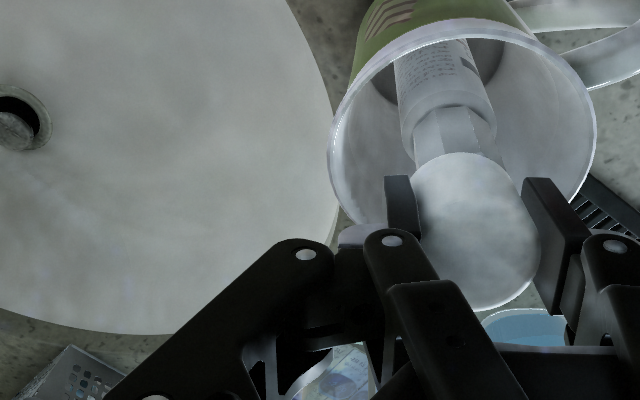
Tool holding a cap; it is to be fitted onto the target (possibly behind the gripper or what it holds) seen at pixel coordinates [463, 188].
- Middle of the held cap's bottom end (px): (456, 203)
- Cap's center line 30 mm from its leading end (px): (473, 251)
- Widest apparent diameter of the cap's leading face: 115 px
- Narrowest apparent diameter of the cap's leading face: 101 px
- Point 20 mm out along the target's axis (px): (473, 226)
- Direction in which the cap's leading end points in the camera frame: [0.07, -0.40, 0.91]
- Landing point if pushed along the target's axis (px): (450, 177)
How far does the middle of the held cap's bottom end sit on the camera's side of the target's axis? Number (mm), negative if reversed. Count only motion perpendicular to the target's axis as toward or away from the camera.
5
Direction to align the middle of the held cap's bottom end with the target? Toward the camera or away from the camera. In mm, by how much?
Away, 5 mm
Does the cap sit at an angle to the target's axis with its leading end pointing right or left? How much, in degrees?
Left, 3°
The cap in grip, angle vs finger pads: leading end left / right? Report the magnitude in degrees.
Right, 1°
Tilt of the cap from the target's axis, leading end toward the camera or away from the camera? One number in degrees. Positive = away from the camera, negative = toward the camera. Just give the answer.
12
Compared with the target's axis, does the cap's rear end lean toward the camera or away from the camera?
Toward
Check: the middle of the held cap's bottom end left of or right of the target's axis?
Left
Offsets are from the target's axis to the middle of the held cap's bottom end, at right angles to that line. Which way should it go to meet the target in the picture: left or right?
Right
